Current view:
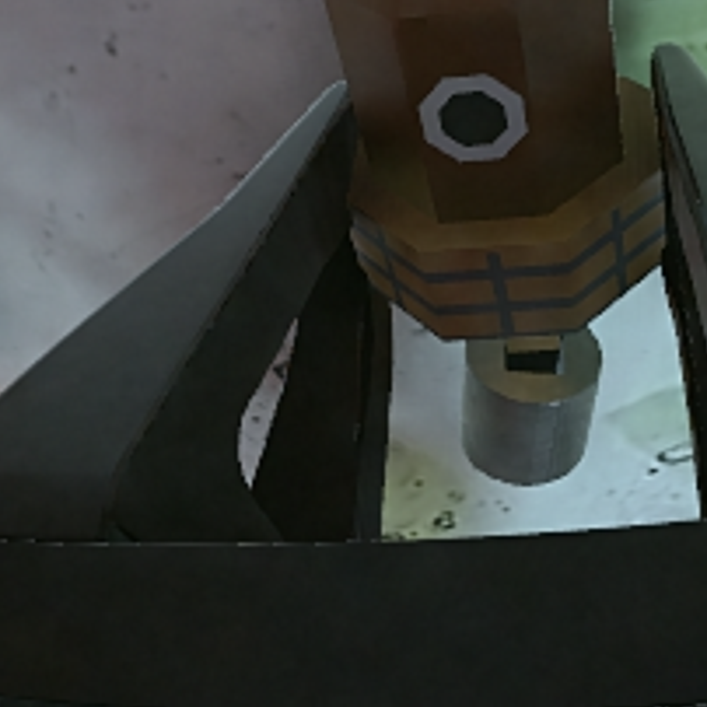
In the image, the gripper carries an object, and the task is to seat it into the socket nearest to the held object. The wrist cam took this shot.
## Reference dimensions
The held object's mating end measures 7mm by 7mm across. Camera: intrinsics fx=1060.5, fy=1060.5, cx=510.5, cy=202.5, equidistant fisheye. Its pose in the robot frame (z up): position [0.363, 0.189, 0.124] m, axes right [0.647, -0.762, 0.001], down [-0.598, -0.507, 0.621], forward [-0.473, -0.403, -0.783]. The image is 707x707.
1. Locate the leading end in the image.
x=534, y=332

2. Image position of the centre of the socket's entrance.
x=534, y=351

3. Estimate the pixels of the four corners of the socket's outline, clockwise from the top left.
x=504, y=328, x=562, y=331, x=564, y=374, x=504, y=371

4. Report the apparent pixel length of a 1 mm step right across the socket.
7.4

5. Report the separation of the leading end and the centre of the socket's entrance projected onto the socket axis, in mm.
1.5 mm

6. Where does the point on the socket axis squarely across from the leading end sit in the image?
x=535, y=343

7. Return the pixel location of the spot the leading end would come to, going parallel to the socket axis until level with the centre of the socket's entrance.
x=533, y=340

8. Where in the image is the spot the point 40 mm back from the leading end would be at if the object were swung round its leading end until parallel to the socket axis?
x=566, y=79

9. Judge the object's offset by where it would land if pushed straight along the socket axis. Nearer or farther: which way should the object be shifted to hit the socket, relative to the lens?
Nearer

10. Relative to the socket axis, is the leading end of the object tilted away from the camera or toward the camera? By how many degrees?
Away, 3 degrees

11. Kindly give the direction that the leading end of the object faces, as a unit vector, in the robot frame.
[-0.67, -0.75, -0.03]

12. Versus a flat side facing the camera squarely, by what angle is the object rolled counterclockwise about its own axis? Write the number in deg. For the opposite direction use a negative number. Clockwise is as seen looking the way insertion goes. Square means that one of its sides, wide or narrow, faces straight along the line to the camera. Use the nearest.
-9

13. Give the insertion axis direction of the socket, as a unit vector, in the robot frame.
[-0.81, -0.59, 0.00]

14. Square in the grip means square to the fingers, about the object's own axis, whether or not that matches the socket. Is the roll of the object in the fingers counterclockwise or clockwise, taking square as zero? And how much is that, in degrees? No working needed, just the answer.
Clockwise, 1 degree

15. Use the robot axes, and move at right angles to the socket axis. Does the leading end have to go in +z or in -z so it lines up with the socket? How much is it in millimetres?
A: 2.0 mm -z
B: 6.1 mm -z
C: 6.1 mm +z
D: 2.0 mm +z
D
